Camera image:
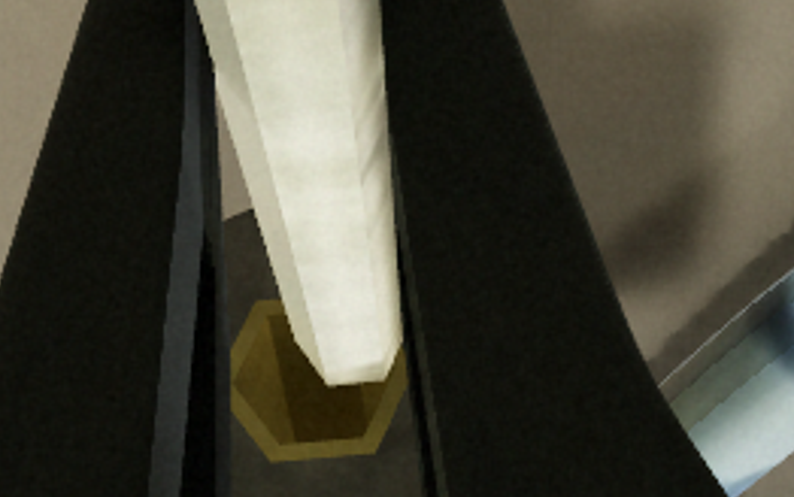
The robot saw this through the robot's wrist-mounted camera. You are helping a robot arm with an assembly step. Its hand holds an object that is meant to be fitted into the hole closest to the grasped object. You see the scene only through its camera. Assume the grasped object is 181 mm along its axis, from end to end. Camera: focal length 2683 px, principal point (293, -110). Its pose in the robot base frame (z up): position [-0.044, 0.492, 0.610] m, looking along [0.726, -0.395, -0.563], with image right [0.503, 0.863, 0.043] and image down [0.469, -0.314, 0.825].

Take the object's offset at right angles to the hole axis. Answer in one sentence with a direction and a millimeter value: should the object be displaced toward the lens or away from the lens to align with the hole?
It should be displaced 2.1 mm toward the lens.

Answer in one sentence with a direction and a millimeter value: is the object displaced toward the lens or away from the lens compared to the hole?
It is displaced 2.1 mm away from the lens.

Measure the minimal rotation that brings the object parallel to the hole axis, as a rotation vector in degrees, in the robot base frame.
[-7, -14, 1]

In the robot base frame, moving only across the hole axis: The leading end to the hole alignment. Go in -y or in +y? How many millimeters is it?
-y, 3.1 mm

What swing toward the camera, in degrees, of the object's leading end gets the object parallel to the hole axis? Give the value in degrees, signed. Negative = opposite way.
+16

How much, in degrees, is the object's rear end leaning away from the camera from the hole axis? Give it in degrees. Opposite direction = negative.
-16

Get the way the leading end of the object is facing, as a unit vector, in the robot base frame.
[0.86, -0.43, -0.27]

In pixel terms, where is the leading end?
(351, 333)

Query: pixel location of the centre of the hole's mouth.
(314, 375)

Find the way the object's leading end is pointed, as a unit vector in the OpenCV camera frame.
[0.05, 0.32, 0.95]

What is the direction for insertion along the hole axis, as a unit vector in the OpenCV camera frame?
[0.09, 0.56, 0.83]

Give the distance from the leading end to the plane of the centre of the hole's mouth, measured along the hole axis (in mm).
2.4 mm

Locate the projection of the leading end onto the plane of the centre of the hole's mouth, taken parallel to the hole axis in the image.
(353, 345)

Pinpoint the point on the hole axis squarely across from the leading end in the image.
(312, 364)

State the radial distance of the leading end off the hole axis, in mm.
4.2 mm
